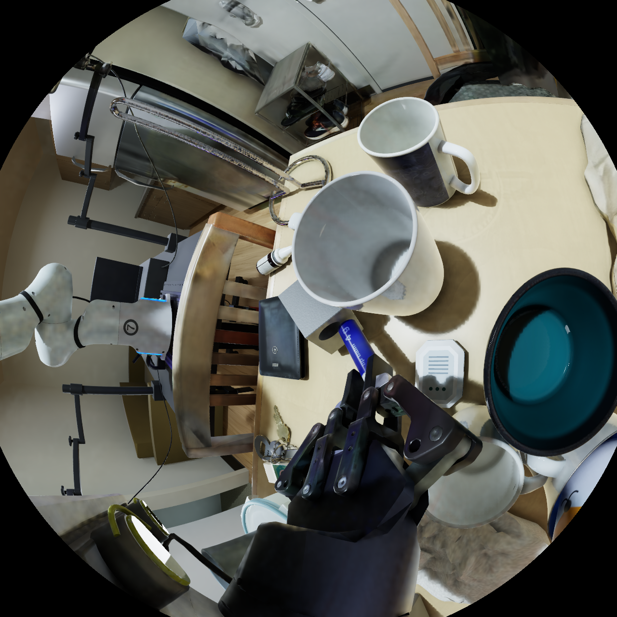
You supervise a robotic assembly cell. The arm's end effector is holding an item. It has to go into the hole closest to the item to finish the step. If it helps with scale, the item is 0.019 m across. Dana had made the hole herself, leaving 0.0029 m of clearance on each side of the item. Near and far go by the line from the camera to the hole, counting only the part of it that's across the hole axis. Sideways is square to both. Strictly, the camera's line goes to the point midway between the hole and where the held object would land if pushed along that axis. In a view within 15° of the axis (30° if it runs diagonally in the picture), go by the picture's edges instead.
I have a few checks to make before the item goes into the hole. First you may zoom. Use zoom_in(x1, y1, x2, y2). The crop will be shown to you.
zoom_in(290, 280, 390, 380)
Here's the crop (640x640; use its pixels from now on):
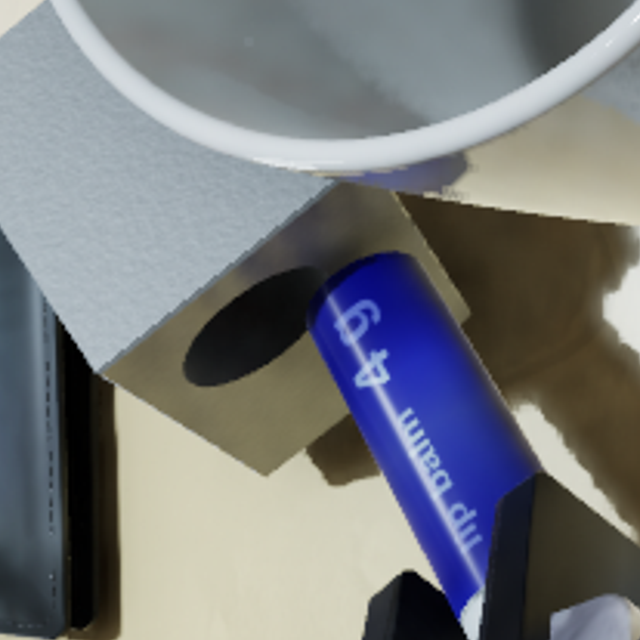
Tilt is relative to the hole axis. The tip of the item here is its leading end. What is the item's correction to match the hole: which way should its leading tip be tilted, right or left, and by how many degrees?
Left, 8 degrees
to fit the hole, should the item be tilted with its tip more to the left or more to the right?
left
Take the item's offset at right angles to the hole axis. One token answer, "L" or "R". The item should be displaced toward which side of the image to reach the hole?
L
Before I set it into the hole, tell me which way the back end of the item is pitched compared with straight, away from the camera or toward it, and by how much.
Toward the camera by 12°
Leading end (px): (365, 297)
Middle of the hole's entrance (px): (258, 328)
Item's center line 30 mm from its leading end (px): (455, 457)
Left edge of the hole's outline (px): (188, 381)
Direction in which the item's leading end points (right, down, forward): [-0.30, -0.66, 0.69]
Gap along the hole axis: 4 mm
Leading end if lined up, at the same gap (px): (273, 349)
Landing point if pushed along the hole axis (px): (349, 277)
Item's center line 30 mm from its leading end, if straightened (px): (490, 455)
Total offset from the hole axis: 16 mm
